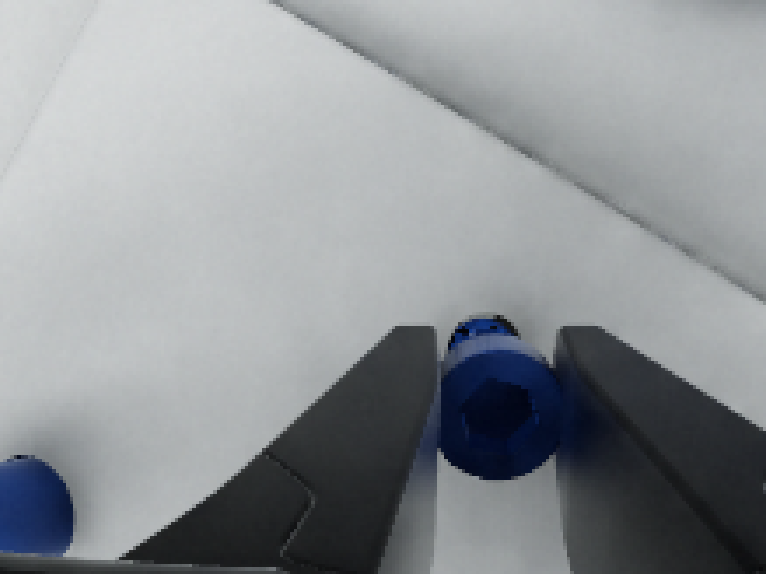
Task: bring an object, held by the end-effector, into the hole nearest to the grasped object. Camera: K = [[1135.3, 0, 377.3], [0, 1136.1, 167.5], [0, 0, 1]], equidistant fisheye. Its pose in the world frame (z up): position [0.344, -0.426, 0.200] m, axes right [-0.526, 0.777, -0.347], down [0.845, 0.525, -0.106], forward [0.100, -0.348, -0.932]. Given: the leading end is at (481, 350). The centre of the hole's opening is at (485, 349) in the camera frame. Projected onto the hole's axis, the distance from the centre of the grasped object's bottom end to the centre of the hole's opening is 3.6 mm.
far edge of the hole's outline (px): (449, 356)
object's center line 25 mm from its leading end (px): (497, 406)
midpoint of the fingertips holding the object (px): (481, 375)
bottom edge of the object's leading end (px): (486, 384)
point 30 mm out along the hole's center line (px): (404, 364)
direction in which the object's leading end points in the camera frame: [0.03, -0.06, 1.00]
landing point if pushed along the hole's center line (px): (488, 349)
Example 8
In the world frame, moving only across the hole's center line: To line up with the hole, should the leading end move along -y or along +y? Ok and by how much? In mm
-y, 0.4 mm
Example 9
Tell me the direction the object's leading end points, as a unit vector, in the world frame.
[0.04, -0.36, -0.93]
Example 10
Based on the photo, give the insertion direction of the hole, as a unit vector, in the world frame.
[0.00, 0.00, -1.00]
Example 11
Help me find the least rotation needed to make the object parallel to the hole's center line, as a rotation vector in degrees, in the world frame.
[21, 2, 0]
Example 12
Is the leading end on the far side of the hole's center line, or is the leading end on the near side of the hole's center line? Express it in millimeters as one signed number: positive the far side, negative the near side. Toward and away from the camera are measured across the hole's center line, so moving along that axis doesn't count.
-0.5
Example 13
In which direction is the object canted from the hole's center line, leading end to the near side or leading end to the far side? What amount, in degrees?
far side, 17 degrees
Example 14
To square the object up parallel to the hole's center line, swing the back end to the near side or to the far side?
far side
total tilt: 21 degrees
